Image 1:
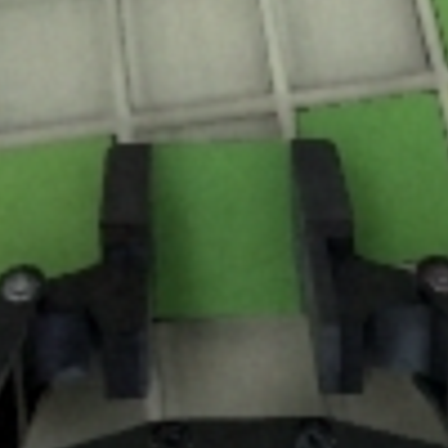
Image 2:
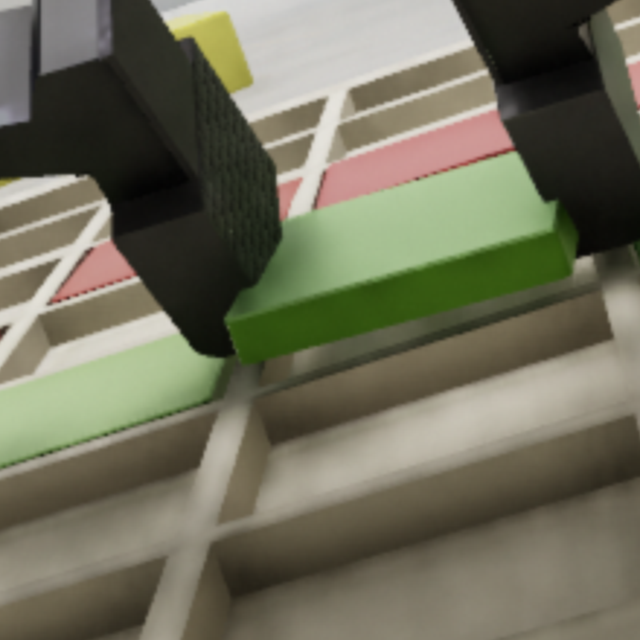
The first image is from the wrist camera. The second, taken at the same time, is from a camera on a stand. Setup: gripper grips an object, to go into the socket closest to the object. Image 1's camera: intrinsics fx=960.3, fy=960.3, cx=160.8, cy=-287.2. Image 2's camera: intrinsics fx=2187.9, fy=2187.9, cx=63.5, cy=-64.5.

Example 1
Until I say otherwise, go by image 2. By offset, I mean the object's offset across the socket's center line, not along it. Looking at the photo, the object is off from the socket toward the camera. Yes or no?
Yes
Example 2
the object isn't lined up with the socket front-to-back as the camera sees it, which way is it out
forward, toward the camera
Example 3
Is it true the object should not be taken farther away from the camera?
No
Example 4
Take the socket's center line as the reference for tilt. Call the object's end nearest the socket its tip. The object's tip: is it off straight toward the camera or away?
Away, by 3°.
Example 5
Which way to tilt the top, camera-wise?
Away from the camera.
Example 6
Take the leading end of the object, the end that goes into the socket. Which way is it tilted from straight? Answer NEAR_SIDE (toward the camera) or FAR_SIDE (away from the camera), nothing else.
FAR_SIDE
